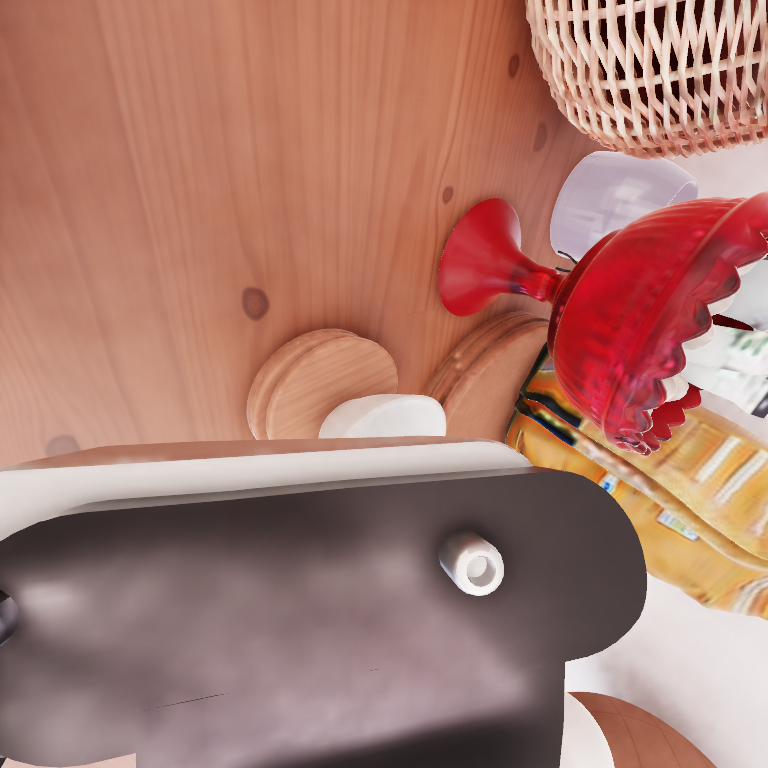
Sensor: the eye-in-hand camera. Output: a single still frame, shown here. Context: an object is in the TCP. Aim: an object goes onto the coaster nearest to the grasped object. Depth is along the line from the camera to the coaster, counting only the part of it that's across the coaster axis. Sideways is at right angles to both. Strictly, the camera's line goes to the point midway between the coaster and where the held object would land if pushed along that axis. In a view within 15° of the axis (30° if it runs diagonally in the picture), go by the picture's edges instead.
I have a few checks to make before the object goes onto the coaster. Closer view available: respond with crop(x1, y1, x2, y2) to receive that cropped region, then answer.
crop(240, 280, 490, 530)
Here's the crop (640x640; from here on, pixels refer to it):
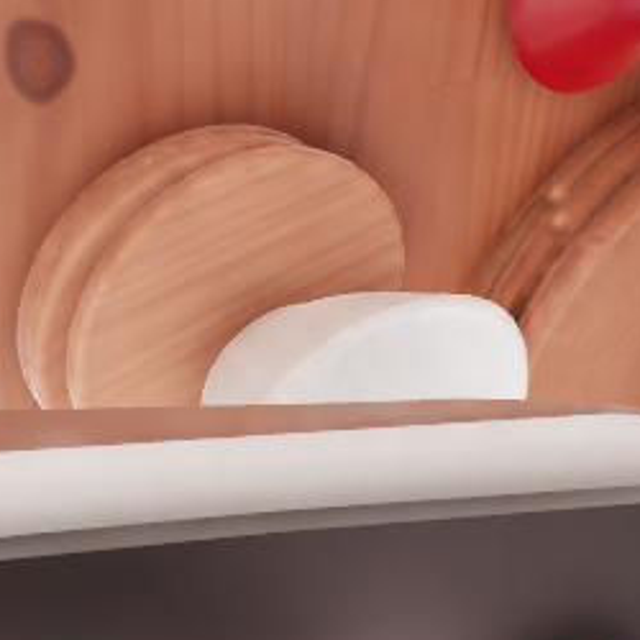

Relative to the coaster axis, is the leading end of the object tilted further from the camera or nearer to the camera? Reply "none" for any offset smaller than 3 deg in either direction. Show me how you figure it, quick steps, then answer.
Leading end at (277, 376)
10 mm back along its center line: (300, 401)
If it were straight, that would be at (300, 401)
The difference has a component of 0.5 px further from the camera
At about 2.73 px/mm, that's 0.5 / 2.73 = 0.2 mm
Its back end leans asin(0.2 / 10) = 1° that way, so its leading end points nearer to the camera
So: none

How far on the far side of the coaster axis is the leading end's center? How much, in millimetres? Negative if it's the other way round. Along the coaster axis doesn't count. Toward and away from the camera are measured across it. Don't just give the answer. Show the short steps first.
Leading end at (277, 376), coaster at (257, 329)
Gap along the axis ≈ 8.1 mm
Pushed straight on, it lands at (259, 357)
Its miss has a component of 21.8 px further from the camera
Scale that way ≈ 2.86 px/mm
Offset = 21.8 / 2.86 = 7.6 mm
So: 7.6
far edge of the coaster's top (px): (335, 410)
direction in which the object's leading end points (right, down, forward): [-0.60, -0.49, 0.64]
